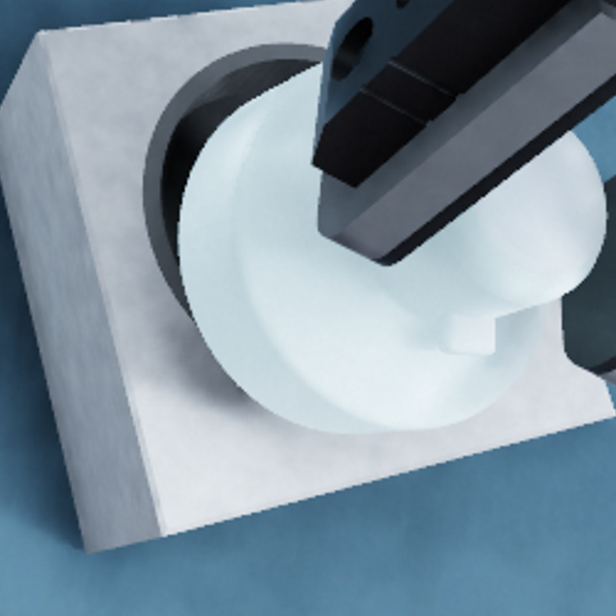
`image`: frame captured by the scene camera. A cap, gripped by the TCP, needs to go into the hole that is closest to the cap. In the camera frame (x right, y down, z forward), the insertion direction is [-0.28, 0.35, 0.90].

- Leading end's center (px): (334, 254)
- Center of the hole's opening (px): (315, 207)
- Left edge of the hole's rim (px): (160, 193)
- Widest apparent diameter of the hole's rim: 327 px
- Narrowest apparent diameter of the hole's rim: 280 px
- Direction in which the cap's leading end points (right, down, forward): [-0.39, 0.23, 0.89]
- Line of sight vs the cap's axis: 34°
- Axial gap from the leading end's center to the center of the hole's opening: 15 mm
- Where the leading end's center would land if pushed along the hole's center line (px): (286, 285)
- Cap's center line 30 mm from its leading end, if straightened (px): (463, 172)

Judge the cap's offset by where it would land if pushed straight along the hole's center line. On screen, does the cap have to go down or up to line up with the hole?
Up

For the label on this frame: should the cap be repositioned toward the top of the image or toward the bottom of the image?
Top

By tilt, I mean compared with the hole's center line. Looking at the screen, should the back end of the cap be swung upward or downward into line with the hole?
upward

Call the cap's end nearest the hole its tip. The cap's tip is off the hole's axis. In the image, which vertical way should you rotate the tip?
Down
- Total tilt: 9°
